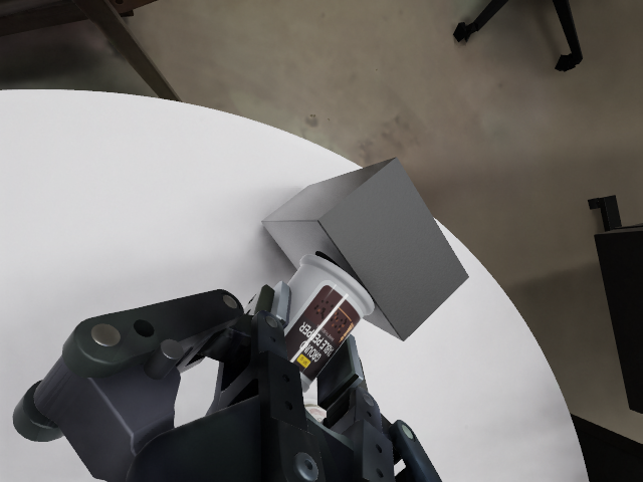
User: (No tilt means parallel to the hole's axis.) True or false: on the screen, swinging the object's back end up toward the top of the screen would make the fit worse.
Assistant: False
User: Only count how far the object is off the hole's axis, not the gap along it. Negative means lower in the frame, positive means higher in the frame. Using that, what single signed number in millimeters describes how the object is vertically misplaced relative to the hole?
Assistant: +1.3 mm
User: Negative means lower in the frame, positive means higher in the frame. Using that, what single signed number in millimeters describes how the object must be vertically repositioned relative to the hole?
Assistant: -1.3 mm
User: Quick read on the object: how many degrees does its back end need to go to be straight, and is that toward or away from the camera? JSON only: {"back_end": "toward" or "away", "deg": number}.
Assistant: {"back_end": "away", "deg": 3.7}
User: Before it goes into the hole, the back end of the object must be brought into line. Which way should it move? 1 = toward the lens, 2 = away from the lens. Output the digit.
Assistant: 2
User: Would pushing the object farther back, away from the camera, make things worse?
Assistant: No
